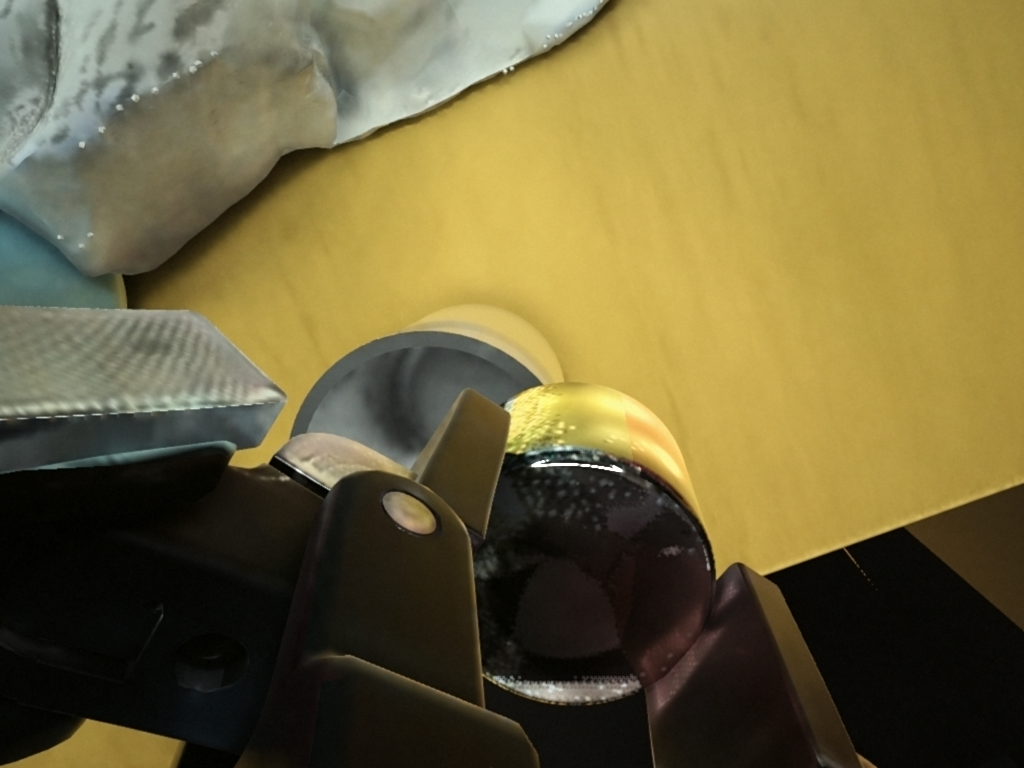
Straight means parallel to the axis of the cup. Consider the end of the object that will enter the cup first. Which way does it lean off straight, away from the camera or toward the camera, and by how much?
Toward the camera, 5°
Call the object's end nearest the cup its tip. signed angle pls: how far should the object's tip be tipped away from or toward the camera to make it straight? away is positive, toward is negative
+5°
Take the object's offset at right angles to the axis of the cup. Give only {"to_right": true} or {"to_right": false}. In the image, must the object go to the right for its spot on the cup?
{"to_right": false}
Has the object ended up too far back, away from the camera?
No
